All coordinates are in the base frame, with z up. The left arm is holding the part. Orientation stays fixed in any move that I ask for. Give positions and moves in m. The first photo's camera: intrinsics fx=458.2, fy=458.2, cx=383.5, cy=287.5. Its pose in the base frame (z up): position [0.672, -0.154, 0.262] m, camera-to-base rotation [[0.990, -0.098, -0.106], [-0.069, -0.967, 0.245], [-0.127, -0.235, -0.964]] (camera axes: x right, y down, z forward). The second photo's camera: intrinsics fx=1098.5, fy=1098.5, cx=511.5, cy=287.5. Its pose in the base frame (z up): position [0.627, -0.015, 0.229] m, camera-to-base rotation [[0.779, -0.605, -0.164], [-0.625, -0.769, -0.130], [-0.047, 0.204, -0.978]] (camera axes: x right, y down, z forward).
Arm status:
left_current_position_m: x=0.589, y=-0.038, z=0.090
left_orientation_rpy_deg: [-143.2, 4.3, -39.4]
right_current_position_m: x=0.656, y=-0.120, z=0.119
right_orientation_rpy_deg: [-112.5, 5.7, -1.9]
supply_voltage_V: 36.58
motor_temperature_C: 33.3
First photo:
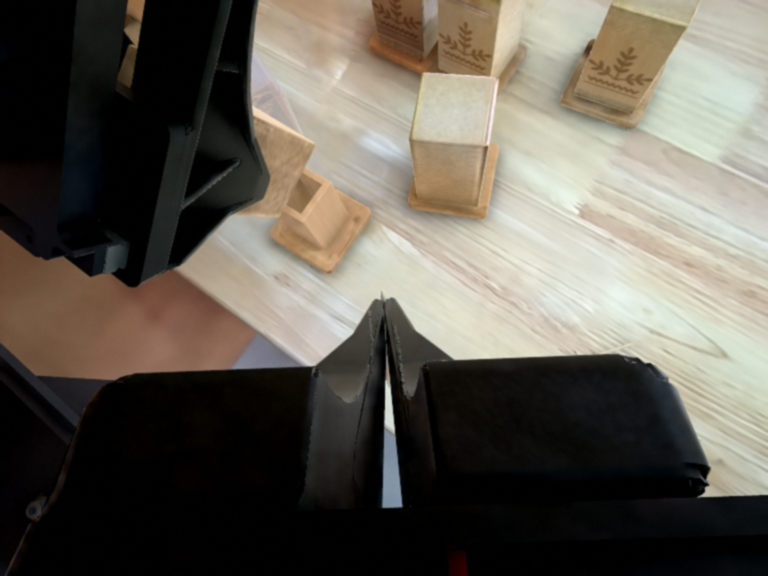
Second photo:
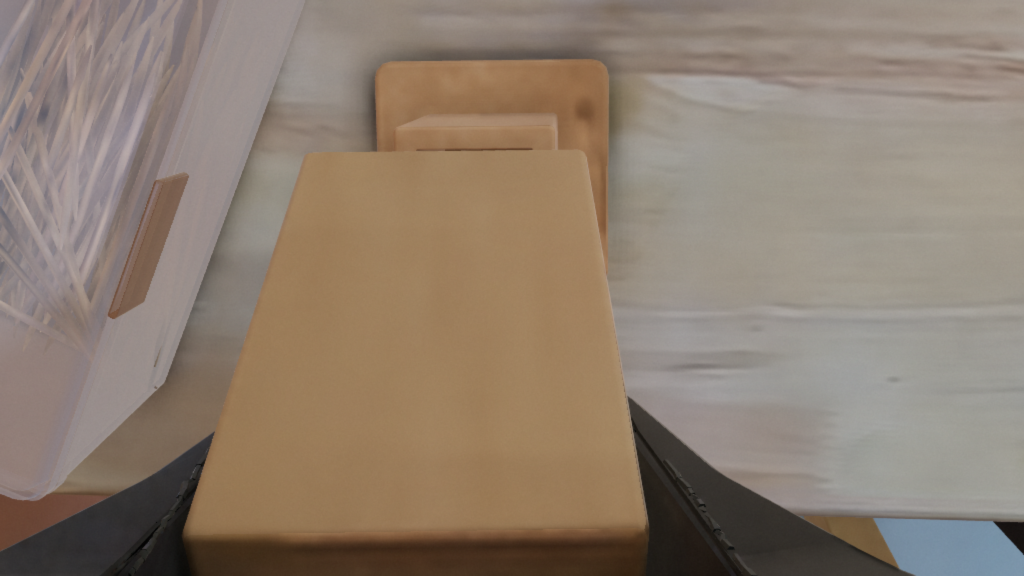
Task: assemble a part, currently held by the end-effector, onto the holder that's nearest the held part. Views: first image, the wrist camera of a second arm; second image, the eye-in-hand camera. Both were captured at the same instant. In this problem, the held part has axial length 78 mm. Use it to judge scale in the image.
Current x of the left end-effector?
0.589
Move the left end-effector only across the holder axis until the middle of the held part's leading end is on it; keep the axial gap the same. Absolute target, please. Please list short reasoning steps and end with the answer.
Now at x=0.589, y=-0.038, z=0.090
Move by x=0.004, y=0.003, z=0.000
x: 0.589 + 0.004 = 0.593
y: -0.038 + 0.003 = -0.035
z: 0.090 + 0.000 = 0.090
Answer: x=0.593, y=-0.035, z=0.090
